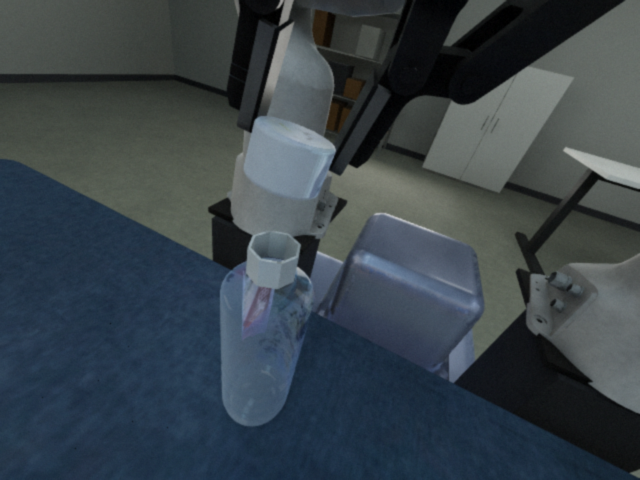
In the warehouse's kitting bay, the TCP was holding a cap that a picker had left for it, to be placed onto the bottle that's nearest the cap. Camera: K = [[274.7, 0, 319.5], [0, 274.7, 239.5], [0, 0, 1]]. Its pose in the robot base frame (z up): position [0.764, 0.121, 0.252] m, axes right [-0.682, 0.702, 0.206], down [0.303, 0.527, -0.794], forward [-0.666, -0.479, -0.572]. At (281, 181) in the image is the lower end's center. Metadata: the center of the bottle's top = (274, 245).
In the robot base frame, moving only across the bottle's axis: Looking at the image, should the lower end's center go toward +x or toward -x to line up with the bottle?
-x
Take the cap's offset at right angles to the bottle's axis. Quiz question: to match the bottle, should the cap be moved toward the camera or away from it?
Away from it
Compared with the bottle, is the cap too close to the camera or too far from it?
Too close
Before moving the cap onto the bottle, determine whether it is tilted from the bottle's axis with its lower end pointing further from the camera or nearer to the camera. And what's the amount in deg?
Nearer, 3°
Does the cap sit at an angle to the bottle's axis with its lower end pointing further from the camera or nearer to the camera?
Nearer
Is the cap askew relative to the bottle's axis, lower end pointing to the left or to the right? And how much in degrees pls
Left, 9°
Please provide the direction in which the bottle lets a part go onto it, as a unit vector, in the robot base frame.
[0.00, 0.00, -1.00]
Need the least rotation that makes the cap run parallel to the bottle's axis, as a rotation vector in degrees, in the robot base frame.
[4, 9, 0]
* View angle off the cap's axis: 69°
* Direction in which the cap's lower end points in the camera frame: [-0.36, 0.79, 0.50]
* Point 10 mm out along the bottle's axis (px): (277, 229)
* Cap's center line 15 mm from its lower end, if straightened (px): (286, 147)
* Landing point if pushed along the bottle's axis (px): (272, 248)
